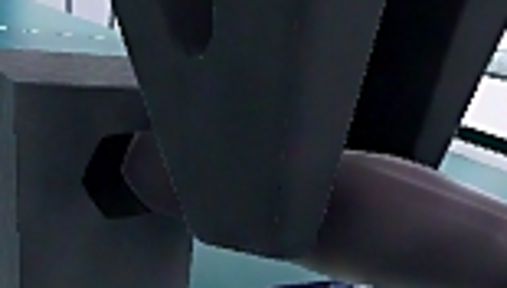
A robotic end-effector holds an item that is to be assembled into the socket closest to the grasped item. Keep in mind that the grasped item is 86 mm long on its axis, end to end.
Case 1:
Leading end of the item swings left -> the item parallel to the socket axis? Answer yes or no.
No
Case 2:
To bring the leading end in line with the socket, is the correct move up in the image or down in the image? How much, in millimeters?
Down, 1.3 mm
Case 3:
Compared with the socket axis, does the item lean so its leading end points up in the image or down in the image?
Down
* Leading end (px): [152, 165]
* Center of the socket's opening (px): [127, 176]
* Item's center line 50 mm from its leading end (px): [484, 249]
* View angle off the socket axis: 27°
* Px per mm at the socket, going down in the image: 7.8
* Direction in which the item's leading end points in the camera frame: [-0.53, -0.29, 0.80]
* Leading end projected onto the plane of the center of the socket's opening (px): [148, 162]
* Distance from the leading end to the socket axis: 3.2 mm
